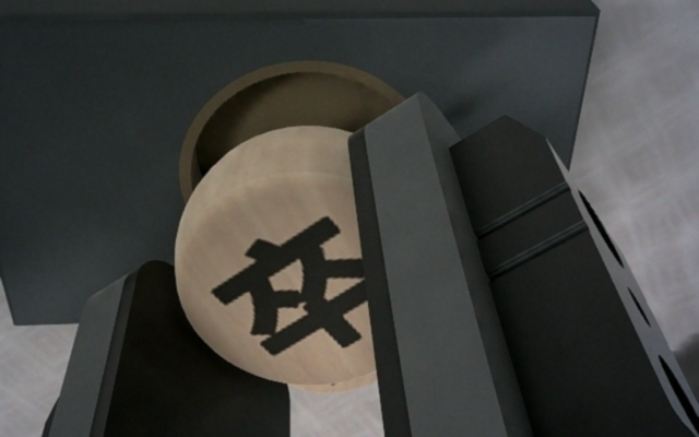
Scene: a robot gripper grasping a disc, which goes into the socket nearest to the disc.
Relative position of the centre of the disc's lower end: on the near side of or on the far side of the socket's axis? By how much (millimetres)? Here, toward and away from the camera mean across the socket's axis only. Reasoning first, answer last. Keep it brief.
Leading end at (312, 227), socket at (308, 178)
Gap along the axis ≈ 10.5 mm
Pushed straight in, it lands at (309, 171)
Its miss has a component of 6.8 px to the near side
Scale that way ≈ 7.82 px/mm
Offset = 6.8 / 7.82 = 0.9 mm
Final answer: near side, 0.9 mm
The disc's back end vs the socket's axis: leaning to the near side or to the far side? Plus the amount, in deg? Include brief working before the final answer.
If it were straight, the disc would be seen about 35° from end-on
It's seen about 33° from end-on
Its back end leans 35 - 33 = 2° to the near side, so its leading end points to the far side
Final answer: near side, 2°
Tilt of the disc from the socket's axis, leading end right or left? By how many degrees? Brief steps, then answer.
Leading end at (312, 227)
10 mm back along its center line: (306, 289)
If it were straight, that would be at (316, 292)
The difference has a component of 9.8 px left
At about 11.31 px/mm, that's 9.8 / 11.31 = 0.9 mm
Its back end leans asin(0.9 / 10) = 5° that way, so its leading end points right
Final answer: right, 5°
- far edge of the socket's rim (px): (313, 270)
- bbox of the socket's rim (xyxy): [190, 71, 422, 270]
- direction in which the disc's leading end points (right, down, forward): [0.02, -0.53, 0.85]
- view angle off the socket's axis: 32°
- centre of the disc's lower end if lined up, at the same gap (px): (311, 234)
